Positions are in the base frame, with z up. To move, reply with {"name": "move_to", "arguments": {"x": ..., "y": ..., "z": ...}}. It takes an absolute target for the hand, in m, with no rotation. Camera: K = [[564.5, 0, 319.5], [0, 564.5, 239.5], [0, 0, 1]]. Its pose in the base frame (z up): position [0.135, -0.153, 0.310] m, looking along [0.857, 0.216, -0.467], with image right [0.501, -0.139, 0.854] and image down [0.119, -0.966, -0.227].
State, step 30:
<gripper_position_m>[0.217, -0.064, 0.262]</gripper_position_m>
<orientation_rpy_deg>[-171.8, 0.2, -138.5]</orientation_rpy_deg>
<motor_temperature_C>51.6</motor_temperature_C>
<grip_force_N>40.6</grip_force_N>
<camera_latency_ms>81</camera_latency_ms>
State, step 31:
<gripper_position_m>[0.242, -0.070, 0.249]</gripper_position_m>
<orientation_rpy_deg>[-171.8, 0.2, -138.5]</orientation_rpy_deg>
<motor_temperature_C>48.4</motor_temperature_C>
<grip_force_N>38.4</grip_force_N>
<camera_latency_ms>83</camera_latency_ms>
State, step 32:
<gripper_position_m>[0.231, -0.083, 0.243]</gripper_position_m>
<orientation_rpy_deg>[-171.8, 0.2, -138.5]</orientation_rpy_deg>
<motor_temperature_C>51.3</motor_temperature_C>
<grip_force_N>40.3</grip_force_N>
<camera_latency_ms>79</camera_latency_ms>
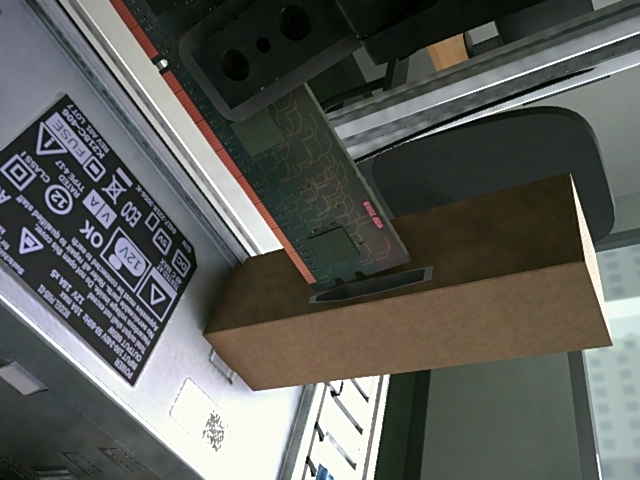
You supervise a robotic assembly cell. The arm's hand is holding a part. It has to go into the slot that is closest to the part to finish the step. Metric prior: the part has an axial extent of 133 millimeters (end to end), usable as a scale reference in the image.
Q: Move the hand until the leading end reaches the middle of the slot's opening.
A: {"name": "move_to", "arguments": {"x": 0.234, "y": -0.086, "z": 0.243}}
